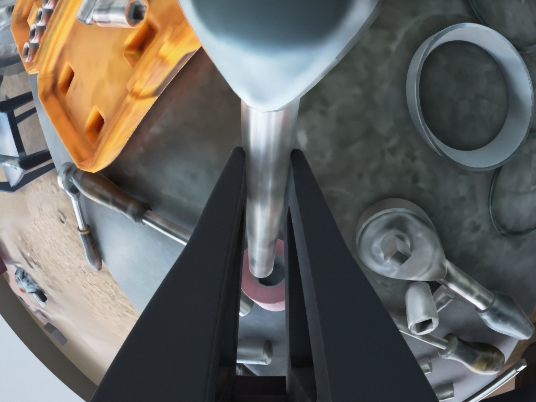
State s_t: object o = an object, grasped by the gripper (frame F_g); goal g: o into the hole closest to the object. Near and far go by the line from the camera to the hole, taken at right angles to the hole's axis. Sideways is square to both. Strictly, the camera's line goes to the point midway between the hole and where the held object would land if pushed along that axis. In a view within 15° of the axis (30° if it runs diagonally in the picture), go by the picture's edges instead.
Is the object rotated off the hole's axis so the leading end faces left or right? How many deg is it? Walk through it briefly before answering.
Leading end at (261, 267)
50 mm back along its center line: (264, 213)
If it were straight, that would be at (239, 229)
The difference has a component of 29.0 px right
At about 2.82 px/mm, that's 29.0 / 2.82 = 10.3 mm
Its back end leans asin(10.3 / 50) = 12° that way, so its leading end points left
So: 12° left
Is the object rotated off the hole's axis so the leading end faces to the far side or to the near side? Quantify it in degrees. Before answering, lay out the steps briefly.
Leading end at (261, 267)
50 mm back along its center line: (264, 213)
If it were straight, that would be at (239, 229)
The difference has a component of 5.5 px to the far side
At about 2.49 px/mm, that's 5.5 / 2.49 = 2.2 mm
Its back end leans asin(2.2 / 50) = 3° that way, so its leading end points to the near side
So: 3° to the near side
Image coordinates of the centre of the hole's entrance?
(269, 269)
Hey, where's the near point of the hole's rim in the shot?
(277, 284)
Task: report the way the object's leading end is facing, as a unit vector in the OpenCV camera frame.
[-0.05, 0.62, 0.79]
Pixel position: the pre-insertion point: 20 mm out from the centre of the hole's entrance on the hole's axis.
(264, 258)
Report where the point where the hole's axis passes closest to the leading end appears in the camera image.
(268, 267)
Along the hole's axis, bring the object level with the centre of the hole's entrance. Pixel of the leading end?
(262, 269)
